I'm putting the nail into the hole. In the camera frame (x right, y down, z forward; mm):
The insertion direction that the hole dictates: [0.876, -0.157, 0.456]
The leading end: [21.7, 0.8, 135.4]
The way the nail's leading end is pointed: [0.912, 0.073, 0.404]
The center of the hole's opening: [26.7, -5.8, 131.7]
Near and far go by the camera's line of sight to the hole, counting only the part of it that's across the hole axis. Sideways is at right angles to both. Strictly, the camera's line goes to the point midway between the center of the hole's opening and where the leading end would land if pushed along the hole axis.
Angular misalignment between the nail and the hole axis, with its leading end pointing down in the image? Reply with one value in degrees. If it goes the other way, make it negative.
14

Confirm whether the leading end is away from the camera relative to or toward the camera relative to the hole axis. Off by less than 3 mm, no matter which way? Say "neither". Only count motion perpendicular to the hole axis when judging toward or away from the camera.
Away

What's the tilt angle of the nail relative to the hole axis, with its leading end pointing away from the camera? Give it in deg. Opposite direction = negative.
-2

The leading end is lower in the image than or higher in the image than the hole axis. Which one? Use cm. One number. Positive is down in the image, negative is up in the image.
0.55
